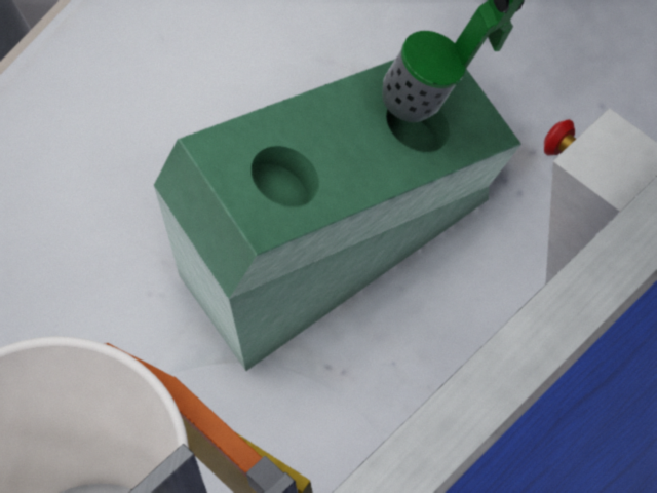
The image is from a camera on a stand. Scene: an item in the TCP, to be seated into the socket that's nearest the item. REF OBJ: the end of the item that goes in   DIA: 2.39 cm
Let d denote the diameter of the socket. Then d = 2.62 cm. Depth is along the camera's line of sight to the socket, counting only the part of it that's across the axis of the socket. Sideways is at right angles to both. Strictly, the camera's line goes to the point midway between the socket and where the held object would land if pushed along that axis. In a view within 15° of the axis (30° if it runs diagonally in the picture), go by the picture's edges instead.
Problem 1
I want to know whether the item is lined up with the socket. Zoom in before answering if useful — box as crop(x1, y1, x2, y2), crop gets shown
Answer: crop(300, 0, 510, 210)
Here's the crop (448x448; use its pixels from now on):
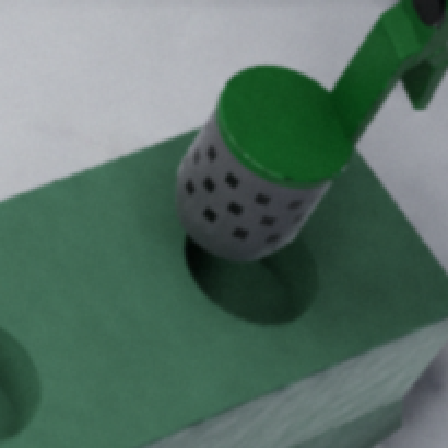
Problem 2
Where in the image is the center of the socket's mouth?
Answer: (251, 264)
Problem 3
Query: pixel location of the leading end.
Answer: (227, 215)
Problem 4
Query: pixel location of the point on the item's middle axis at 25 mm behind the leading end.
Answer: (282, 131)
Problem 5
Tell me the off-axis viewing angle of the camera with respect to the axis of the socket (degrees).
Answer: 43
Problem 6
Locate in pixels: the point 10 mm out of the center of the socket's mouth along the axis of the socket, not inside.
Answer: (273, 232)
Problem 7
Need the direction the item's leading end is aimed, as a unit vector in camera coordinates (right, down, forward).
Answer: [-0.34, 0.52, 0.78]
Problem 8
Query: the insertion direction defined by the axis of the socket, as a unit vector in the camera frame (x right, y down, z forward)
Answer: [-0.35, 0.51, 0.78]
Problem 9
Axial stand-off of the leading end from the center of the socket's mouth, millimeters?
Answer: 10.7 mm
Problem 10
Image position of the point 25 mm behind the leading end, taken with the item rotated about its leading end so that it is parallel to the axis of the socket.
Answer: (283, 132)
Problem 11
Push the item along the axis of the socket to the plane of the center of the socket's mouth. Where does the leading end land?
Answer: (204, 249)
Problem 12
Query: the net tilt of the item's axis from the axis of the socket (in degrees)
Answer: 1
